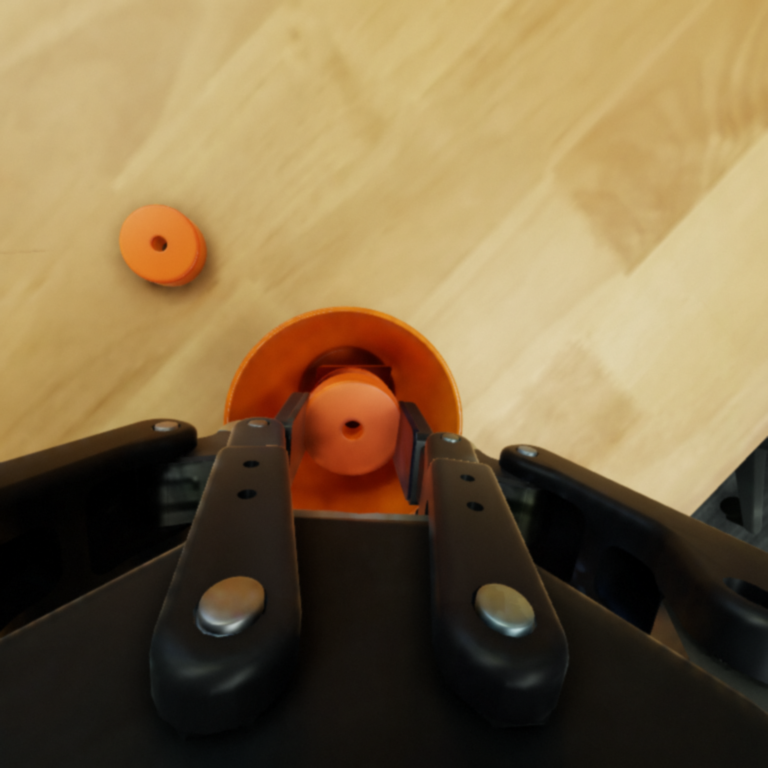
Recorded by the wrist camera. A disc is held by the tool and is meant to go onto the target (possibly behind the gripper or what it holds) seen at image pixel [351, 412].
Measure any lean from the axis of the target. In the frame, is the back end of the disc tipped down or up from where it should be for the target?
down

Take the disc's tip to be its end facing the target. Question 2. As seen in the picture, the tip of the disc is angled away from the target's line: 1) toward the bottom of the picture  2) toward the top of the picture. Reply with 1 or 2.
2

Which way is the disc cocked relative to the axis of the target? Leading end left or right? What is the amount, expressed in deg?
right, 1°
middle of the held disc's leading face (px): (352, 419)
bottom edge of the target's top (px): (351, 455)
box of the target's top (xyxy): [306, 368, 395, 455]
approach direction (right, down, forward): [-0.11, -0.11, 0.99]
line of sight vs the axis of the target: 11°
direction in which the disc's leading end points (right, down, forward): [-0.09, -0.30, 0.95]

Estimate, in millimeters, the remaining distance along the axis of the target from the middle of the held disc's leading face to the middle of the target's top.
Unclear when looking along the axis: probably 0 to 16 mm. A look from the side would help.
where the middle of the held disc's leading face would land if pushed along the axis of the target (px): (352, 412)
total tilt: 11°
